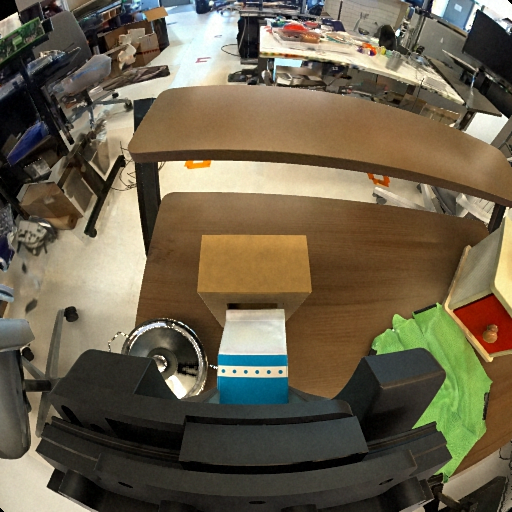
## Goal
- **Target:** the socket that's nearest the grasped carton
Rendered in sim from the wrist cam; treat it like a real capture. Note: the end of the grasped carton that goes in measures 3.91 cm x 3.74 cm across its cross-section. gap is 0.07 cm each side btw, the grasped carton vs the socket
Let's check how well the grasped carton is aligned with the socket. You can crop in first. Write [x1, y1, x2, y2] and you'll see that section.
[170, 240, 360, 430]
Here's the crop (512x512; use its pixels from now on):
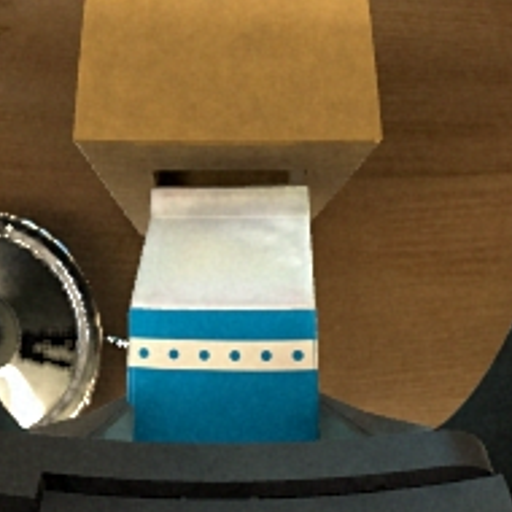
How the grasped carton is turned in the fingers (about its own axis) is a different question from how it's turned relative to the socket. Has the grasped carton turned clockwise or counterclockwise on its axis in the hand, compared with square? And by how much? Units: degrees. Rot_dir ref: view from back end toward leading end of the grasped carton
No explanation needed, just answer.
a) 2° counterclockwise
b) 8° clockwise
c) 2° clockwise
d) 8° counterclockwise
d
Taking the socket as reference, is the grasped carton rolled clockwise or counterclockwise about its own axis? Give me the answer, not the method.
Counterclockwise
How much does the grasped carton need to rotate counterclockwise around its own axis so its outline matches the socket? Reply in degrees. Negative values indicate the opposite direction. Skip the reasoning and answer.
-8
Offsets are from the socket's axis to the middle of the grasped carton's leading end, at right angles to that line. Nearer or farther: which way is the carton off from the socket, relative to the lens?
Nearer
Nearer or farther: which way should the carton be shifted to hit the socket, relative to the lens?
Farther
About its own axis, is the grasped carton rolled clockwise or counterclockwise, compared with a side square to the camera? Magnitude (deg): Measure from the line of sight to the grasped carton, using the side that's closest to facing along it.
Counterclockwise, 7°
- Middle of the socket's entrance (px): [227, 186]
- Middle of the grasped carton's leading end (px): [228, 185]
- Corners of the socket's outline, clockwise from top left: [148, 170], [308, 169], [291, 199], [160, 199]
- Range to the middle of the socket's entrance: 18.7 cm
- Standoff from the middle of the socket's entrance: 0.0052 m
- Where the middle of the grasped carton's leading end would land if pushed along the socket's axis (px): [228, 165]
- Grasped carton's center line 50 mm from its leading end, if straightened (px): [230, 394]
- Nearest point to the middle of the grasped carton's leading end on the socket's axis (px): [227, 204]
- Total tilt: 0°
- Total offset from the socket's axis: 0.0251 m
